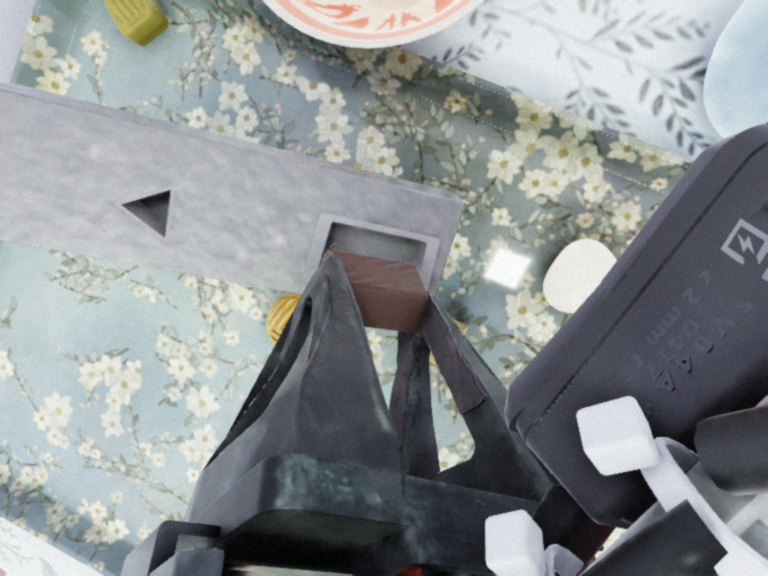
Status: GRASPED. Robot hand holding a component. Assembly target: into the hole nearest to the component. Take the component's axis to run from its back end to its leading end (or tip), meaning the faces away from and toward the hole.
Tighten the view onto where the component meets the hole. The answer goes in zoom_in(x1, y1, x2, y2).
zoom_in(240, 130, 480, 370)
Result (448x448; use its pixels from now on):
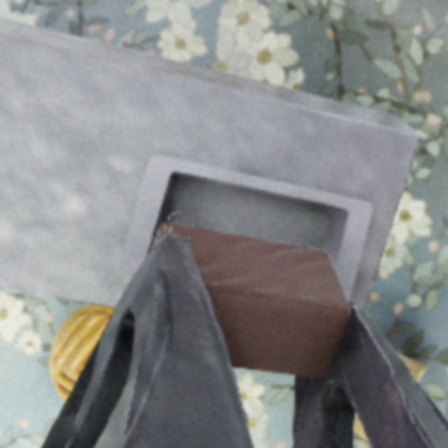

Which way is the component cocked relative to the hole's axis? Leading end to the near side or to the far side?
near side

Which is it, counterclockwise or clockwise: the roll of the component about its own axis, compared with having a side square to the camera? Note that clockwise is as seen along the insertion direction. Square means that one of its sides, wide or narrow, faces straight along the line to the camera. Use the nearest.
clockwise

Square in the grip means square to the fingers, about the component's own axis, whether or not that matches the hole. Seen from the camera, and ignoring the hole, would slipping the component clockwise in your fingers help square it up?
Yes
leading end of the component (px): (234, 265)
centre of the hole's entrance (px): (250, 236)
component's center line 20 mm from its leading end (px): (251, 329)
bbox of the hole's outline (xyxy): [145, 169, 355, 298]
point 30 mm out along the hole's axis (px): (274, 294)
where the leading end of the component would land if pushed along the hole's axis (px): (228, 245)
